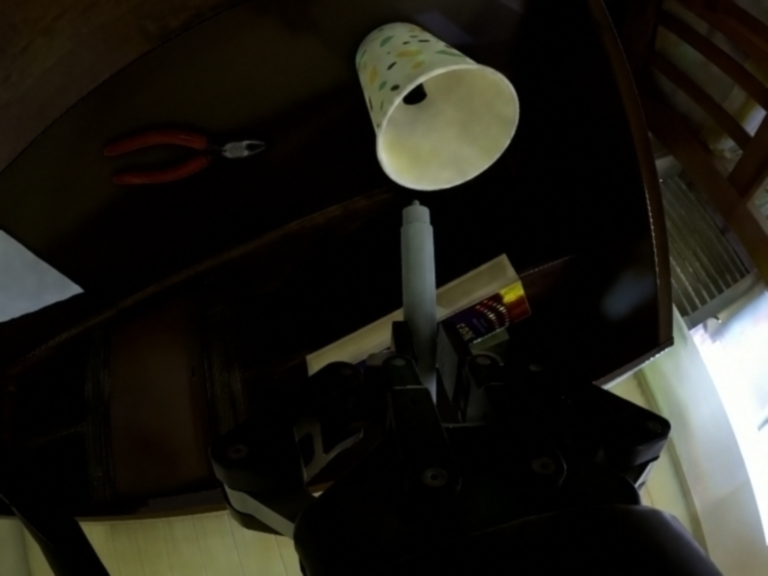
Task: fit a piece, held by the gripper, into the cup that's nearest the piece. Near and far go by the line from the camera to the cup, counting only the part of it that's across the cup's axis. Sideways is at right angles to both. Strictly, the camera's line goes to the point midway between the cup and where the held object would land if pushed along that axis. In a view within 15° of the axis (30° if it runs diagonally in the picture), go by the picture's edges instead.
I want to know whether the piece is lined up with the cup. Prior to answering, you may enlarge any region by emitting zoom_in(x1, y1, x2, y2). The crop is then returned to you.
zoom_in(190, 0, 550, 360)
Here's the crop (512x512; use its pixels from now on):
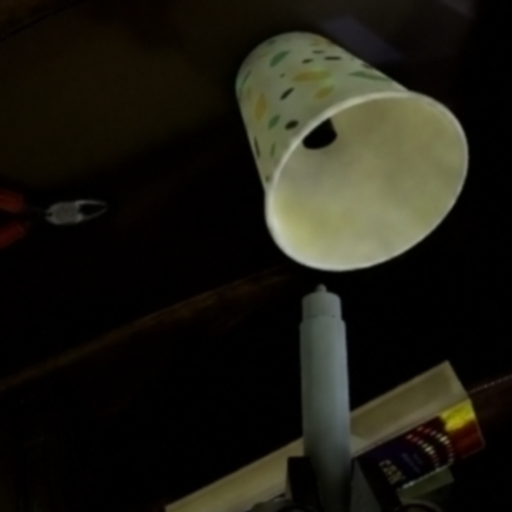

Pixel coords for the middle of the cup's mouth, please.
(373, 190)

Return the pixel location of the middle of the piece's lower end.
(320, 285)

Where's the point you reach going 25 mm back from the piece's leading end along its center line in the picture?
(323, 348)

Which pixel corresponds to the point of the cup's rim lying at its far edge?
(402, 249)

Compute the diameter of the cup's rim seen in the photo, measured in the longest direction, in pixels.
205

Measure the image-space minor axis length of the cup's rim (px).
149

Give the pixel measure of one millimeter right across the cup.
2.5

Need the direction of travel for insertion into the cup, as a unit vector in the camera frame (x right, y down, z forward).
[-0.29, -0.82, 0.49]

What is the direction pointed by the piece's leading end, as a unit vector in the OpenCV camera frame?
[0.00, -0.96, 0.27]

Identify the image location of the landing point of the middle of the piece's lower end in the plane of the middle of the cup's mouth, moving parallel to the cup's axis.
(294, 233)

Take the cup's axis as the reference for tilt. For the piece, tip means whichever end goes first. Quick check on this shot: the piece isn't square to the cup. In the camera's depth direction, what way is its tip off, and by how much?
Toward the camera, 6°

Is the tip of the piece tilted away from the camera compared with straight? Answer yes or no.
no

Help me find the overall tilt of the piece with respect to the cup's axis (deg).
22
